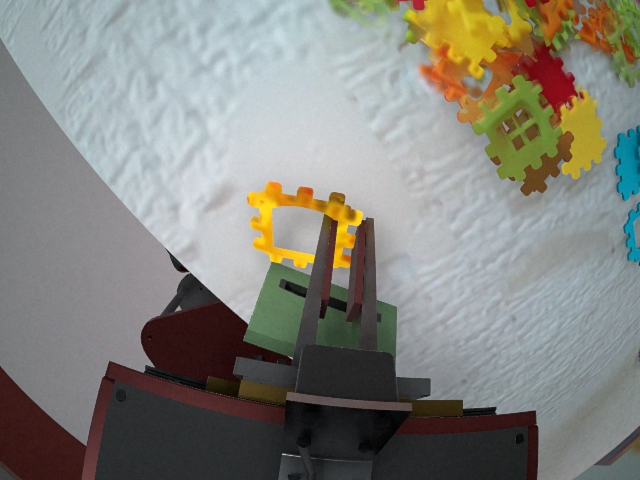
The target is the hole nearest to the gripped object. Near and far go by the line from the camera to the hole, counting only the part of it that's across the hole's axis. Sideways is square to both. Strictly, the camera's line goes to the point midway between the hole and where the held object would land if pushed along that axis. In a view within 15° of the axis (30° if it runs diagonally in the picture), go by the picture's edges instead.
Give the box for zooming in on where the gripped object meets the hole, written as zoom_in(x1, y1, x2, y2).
zoom_in(210, 140, 450, 380)
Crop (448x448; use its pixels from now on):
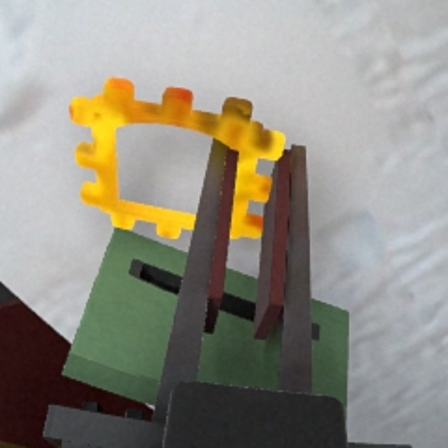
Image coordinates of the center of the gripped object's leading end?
(169, 234)
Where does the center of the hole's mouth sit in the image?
(228, 303)
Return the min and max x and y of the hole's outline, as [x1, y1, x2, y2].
[141, 265, 310, 335]
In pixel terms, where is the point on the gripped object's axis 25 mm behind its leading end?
(171, 177)
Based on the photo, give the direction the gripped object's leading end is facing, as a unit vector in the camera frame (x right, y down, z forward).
[-0.08, 0.67, 0.73]
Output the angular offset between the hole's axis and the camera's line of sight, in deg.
39
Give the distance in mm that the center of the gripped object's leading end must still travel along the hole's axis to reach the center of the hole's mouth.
6.5 mm
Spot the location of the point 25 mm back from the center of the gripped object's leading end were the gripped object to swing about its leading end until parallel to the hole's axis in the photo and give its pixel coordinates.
(197, 180)
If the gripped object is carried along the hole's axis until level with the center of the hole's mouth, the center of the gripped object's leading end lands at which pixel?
(162, 247)
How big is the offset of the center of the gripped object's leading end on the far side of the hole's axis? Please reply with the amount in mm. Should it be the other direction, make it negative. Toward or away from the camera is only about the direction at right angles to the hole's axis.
+4.7
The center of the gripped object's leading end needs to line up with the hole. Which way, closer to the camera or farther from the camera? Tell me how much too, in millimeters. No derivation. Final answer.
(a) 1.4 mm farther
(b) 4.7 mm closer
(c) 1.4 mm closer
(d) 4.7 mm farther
b
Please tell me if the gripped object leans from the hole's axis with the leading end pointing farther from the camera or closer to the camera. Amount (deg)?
8 deg farther
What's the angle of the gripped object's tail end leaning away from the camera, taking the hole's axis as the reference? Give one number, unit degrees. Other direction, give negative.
-8
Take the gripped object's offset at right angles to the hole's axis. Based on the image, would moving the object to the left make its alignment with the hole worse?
Yes
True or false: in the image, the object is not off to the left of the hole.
False
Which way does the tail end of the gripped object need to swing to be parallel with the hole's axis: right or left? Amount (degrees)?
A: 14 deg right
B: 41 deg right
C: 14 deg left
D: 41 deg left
A
